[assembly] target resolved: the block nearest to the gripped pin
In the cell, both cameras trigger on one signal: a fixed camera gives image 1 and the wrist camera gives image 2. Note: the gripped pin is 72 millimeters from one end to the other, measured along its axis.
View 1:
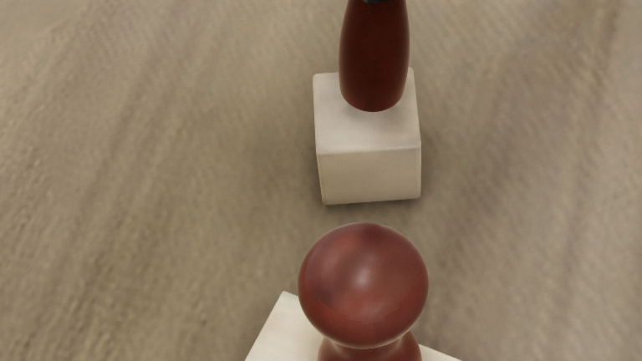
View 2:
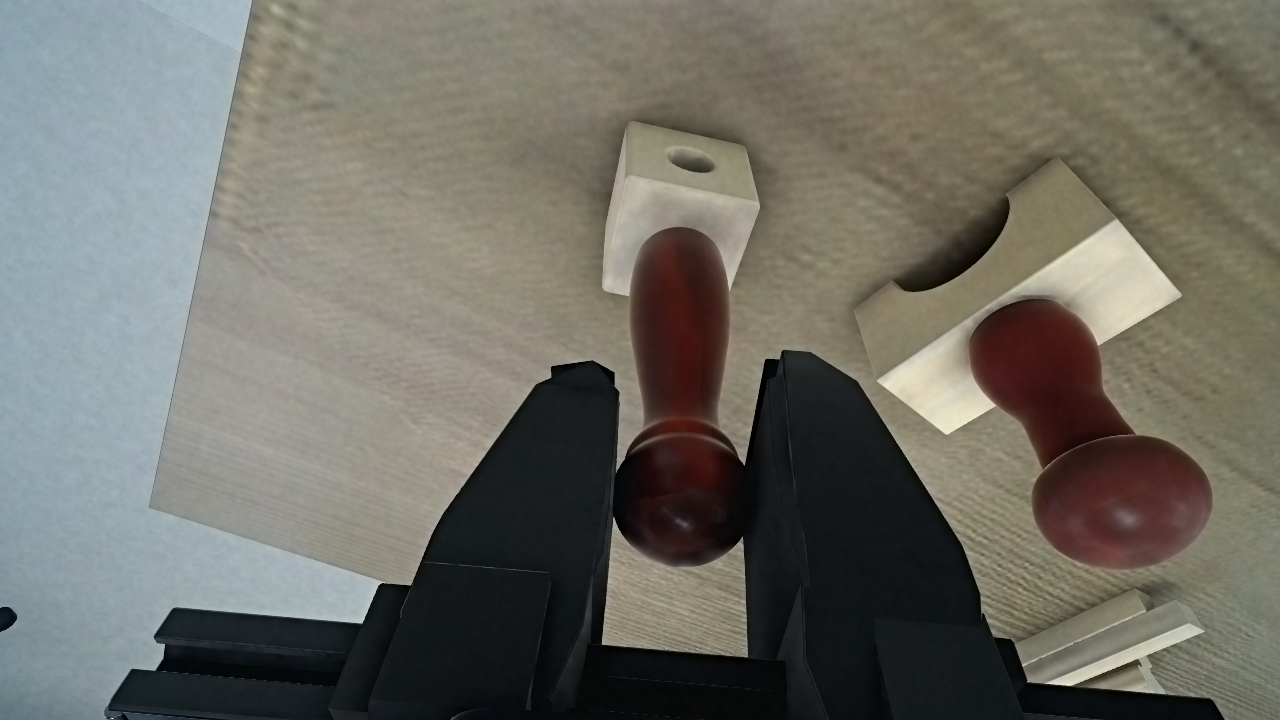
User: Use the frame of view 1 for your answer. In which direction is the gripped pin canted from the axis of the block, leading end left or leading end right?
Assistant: Left

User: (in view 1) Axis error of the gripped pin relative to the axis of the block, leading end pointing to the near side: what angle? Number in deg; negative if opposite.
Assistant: 1

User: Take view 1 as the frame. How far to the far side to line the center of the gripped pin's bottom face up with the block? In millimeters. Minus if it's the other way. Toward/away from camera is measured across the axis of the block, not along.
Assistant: -0.3

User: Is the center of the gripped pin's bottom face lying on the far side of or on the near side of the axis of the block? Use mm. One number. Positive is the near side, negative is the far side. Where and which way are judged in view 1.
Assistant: -0.3
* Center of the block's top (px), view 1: [365, 107]
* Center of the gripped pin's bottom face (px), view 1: [371, 88]
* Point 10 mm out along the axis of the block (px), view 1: [364, 85]
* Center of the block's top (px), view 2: [677, 251]
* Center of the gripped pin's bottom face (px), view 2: [678, 264]
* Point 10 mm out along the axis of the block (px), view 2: [677, 278]
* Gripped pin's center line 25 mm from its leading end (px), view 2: [679, 333]
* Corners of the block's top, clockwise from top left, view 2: [625, 176], [762, 205], [721, 316], [600, 293]
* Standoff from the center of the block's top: 8.3 mm
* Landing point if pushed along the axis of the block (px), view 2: [678, 243]
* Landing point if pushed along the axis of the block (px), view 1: [372, 106]
